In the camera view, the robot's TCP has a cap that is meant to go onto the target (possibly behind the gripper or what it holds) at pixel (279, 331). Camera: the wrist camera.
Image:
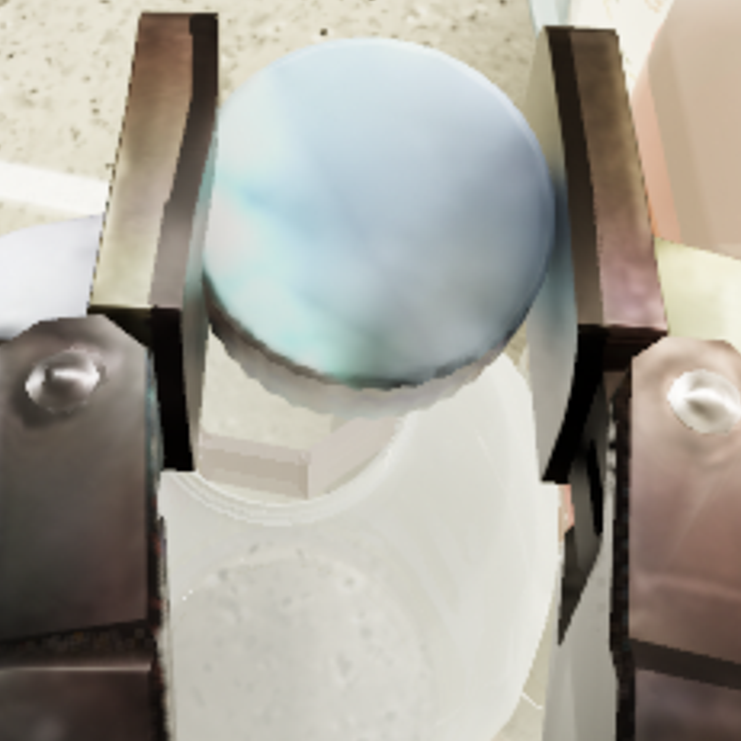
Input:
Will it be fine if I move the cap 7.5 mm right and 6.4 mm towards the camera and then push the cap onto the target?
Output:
Not yet. That move goes the wrong way. Swing the cap's rear end 9 deg away from the camera, pivoting on its leading end. Move the cap 7.5 mm left and 6.4 mm towards the camera. Then guide it straight on.
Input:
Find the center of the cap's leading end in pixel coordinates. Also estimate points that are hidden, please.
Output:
(361, 250)
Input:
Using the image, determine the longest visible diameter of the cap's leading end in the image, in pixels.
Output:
341
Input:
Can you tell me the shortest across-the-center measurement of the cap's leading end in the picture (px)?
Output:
323
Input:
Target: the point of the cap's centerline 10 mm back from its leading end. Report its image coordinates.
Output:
(367, 217)
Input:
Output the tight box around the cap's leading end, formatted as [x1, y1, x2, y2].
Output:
[192, 95, 531, 421]
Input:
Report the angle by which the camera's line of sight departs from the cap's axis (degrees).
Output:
17
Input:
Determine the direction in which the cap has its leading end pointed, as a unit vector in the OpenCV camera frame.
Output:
[-0.01, 0.35, 0.94]
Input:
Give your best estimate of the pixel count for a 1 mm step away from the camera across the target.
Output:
9.6
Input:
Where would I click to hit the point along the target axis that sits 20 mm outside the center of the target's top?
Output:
(277, 237)
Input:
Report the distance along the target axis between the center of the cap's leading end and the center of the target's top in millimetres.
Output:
5.4 mm
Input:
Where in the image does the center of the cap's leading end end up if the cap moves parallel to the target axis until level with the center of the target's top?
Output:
(358, 275)
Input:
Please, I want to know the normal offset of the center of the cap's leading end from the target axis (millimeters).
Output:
9.9
